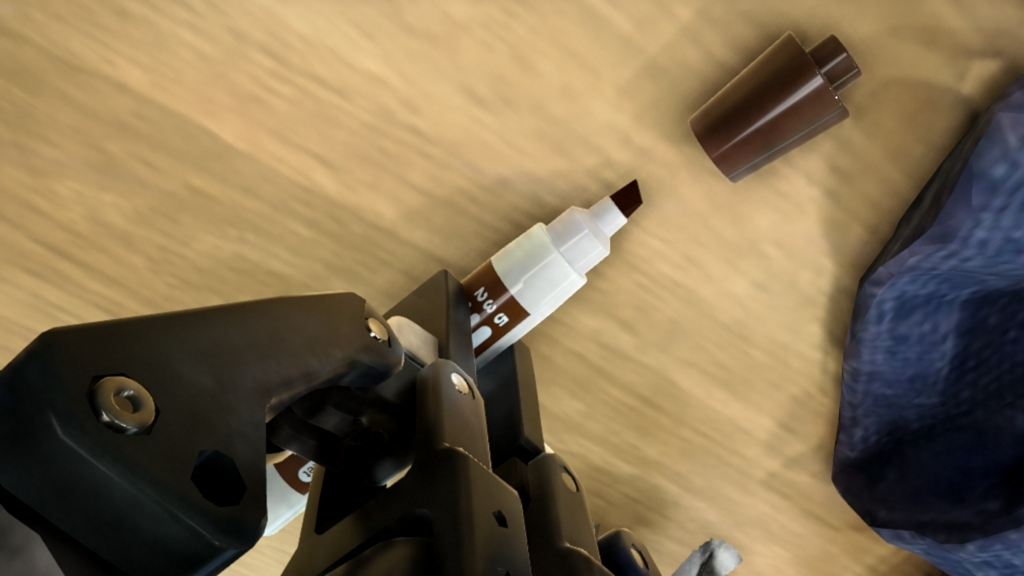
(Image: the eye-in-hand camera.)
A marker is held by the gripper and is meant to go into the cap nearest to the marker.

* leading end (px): [641, 185]
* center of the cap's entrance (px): [711, 151]
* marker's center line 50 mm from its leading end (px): [455, 335]
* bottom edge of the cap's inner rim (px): [733, 181]
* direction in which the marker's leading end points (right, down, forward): [0.77, -0.61, -0.19]
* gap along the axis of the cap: 15.2 mm
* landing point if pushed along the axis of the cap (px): [705, 139]
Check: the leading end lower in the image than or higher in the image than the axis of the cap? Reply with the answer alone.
higher
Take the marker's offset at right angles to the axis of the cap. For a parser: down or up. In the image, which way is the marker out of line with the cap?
up
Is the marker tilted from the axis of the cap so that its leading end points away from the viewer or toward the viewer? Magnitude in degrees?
away, 14°
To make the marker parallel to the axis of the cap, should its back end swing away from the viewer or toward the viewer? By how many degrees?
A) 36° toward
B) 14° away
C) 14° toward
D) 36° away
B
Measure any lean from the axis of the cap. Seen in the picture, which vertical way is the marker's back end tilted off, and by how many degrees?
Down, 3°
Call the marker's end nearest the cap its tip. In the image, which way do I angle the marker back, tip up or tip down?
Tip down
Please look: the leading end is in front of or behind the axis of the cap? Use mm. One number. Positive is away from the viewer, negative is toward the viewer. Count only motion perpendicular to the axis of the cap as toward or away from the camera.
2.0
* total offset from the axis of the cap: 3.3 mm
